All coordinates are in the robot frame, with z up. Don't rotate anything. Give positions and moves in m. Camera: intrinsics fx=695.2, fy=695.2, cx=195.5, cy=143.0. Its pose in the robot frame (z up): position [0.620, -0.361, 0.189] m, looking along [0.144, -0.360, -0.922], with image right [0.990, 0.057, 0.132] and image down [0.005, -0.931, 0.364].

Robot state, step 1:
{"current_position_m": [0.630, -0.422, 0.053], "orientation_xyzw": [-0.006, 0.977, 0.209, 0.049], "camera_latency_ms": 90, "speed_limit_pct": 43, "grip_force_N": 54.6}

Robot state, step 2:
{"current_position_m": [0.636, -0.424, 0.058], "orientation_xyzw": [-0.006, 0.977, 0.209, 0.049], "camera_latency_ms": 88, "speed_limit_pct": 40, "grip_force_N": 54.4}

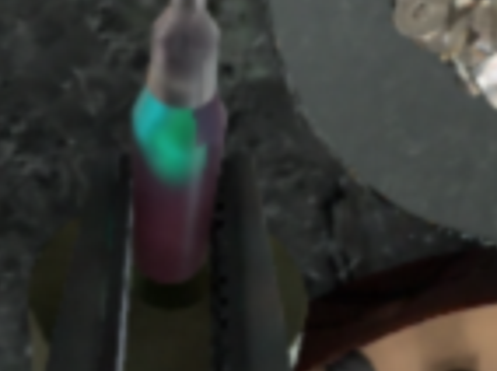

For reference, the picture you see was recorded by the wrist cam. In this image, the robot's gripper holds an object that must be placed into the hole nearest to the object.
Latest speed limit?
40%

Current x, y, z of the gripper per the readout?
[0.636, -0.424, 0.058]

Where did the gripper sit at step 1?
[0.630, -0.422, 0.053]
